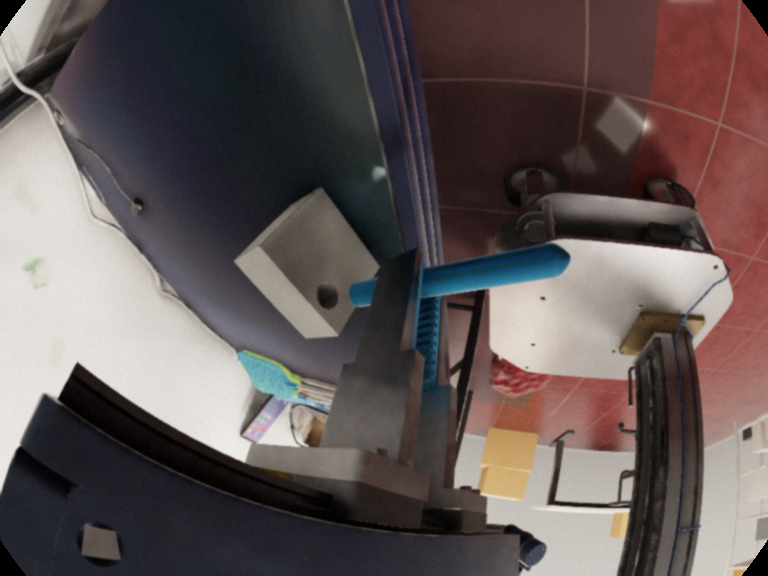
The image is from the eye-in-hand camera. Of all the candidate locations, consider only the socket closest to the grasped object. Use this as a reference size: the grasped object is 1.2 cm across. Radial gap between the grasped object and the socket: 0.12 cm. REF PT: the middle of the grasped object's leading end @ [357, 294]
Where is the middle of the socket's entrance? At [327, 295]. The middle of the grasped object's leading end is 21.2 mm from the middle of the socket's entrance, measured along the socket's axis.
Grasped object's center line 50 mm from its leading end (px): [452, 278]
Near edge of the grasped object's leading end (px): [348, 296]
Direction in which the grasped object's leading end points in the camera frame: [-0.78, 0.14, 0.61]
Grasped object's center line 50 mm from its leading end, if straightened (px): [449, 275]
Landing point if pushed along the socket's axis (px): [328, 300]

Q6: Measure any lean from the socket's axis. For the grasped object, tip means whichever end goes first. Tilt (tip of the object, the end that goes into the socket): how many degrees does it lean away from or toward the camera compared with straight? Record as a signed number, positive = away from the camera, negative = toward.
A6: -2°

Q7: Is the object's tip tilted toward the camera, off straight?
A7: Yes.

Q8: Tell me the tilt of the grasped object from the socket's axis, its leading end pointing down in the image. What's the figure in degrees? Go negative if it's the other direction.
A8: -1

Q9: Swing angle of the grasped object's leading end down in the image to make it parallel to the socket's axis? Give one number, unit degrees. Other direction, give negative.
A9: 1

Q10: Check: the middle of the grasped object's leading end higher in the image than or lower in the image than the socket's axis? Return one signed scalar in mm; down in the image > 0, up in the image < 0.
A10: 2.5

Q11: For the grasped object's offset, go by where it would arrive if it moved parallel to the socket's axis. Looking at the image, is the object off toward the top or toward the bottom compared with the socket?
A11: It's off toward the bottom of the image.
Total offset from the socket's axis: 2.5 mm
